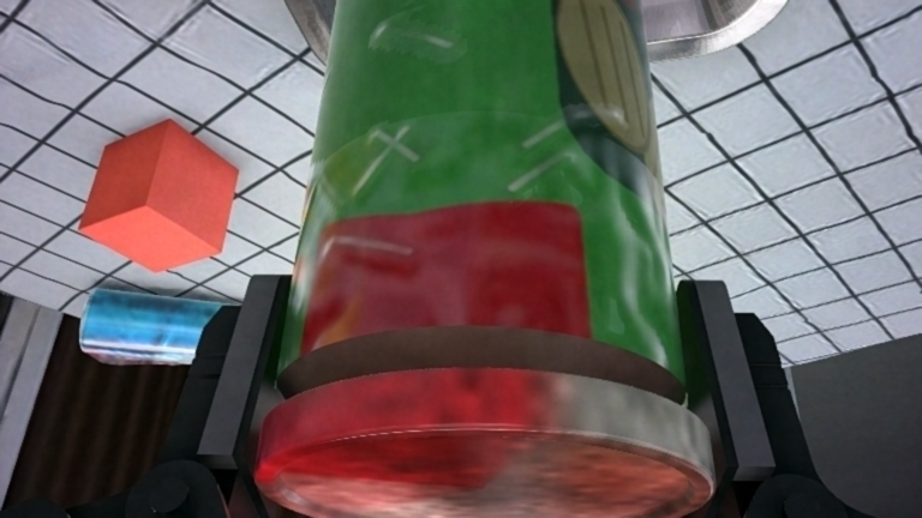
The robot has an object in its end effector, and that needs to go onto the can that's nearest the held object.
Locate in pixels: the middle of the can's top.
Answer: x=479, y=402
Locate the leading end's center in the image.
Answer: x=483, y=448
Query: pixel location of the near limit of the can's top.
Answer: x=480, y=315
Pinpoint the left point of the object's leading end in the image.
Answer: x=266, y=444
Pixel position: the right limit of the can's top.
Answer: x=682, y=408
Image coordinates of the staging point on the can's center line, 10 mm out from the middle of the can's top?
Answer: x=478, y=462
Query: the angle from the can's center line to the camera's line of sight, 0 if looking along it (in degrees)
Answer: 71
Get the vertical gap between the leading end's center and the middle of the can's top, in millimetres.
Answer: 9
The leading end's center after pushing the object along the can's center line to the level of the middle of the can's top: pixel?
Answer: x=484, y=395
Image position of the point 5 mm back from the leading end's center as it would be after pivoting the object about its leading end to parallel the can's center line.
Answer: x=482, y=480
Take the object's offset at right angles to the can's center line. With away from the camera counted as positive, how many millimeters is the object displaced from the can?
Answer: -3 mm
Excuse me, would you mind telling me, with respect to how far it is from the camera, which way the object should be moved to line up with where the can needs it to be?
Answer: Farther from the camera
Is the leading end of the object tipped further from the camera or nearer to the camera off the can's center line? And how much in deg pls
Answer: 0°
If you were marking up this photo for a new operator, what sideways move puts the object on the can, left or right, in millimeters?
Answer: Left, 1 mm
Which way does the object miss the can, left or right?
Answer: right
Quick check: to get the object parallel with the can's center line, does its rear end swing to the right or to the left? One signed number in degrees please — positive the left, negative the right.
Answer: 0
